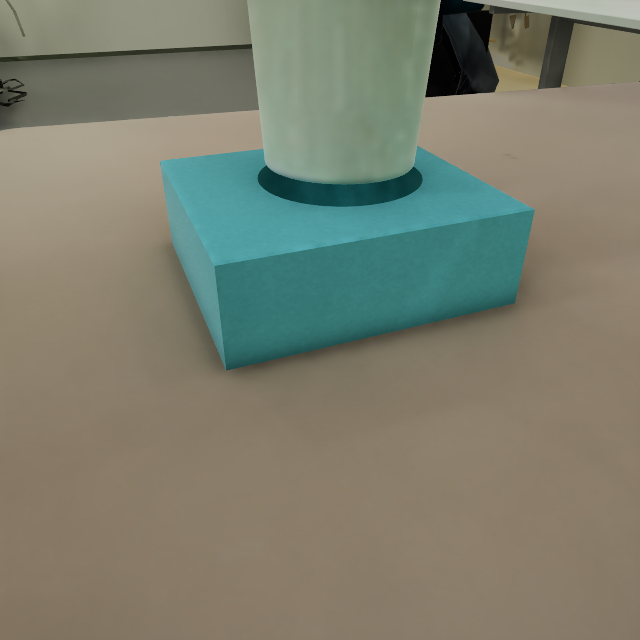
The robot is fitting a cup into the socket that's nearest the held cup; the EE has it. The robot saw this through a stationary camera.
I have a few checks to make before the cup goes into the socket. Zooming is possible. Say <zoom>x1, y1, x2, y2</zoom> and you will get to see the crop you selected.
<zoom>190, 0, 490, 300</zoom>
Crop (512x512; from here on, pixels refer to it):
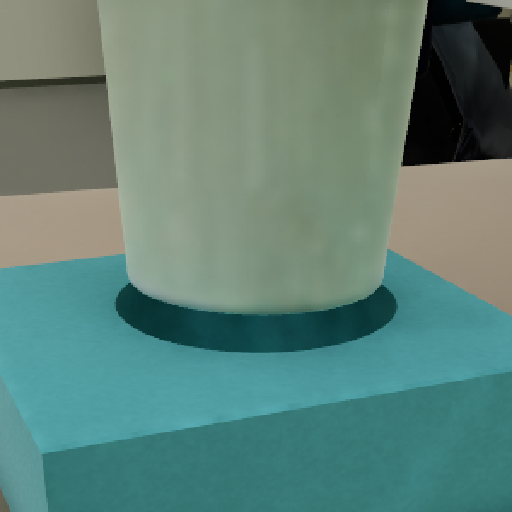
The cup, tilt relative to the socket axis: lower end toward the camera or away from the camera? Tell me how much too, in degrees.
Toward, 4 deg
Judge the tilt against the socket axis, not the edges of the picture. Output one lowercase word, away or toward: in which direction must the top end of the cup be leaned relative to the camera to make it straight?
toward
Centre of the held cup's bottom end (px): (254, 281)
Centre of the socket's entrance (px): (255, 299)
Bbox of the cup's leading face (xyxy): [129, 252, 380, 317]
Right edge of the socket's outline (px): (396, 300)
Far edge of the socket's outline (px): (256, 257)
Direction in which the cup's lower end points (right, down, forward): [-0.01, 0.87, 0.49]
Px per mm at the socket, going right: 3.9
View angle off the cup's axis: 76 deg
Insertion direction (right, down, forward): [0.00, 0.84, 0.55]
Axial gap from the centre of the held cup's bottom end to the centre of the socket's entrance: 4.6 mm
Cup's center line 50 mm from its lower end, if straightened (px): (258, 67)
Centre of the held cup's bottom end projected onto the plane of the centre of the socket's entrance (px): (254, 298)
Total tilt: 4 deg
